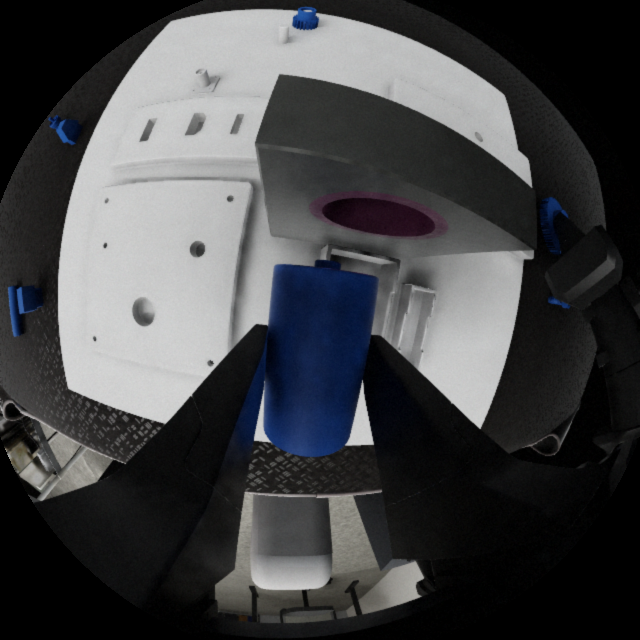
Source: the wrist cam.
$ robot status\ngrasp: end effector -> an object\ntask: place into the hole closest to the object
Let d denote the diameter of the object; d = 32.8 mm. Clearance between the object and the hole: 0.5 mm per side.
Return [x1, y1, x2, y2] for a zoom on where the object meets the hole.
[210, 130, 540, 460]
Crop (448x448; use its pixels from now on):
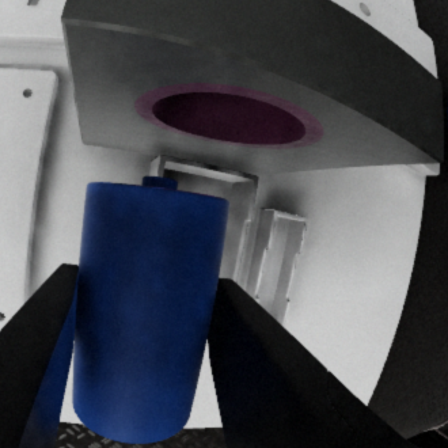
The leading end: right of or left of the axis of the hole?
Left
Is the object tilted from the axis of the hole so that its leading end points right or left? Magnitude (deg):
Left, 1°
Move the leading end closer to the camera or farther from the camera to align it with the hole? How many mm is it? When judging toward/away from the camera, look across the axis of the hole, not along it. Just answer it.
Closer, 4.1 mm
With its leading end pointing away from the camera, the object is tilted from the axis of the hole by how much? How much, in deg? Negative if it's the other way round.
-2
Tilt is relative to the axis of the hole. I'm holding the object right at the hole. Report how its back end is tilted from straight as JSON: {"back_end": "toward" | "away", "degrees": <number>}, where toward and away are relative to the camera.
{"back_end": "away", "degrees": 2}
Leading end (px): (160, 178)
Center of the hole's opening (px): (228, 123)
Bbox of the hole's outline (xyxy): [151, 92, 305, 144]
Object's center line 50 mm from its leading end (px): (135, 374)
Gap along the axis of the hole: 14.3 mm
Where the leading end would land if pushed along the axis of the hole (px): (169, 119)
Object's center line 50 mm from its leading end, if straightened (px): (130, 375)
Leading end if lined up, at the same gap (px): (219, 185)
